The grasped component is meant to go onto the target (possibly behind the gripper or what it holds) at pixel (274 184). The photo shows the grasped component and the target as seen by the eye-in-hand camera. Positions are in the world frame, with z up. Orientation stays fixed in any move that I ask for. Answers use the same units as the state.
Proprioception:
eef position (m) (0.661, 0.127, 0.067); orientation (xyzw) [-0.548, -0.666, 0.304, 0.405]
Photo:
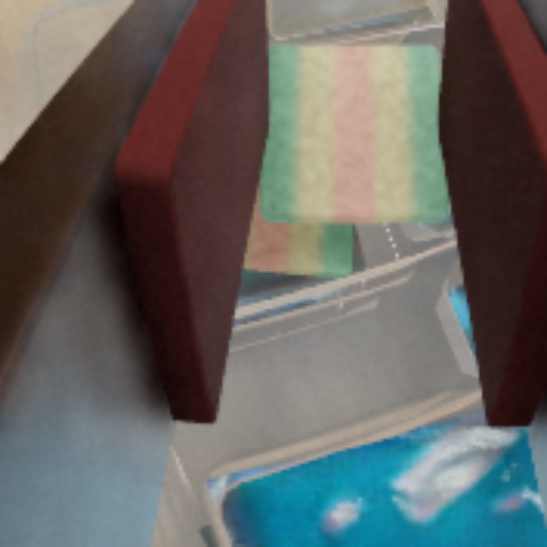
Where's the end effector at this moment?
(0.661, 0.127, 0.067)

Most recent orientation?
[-0.548, -0.666, 0.304, 0.405]

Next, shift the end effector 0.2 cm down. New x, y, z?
(0.661, 0.127, 0.065)
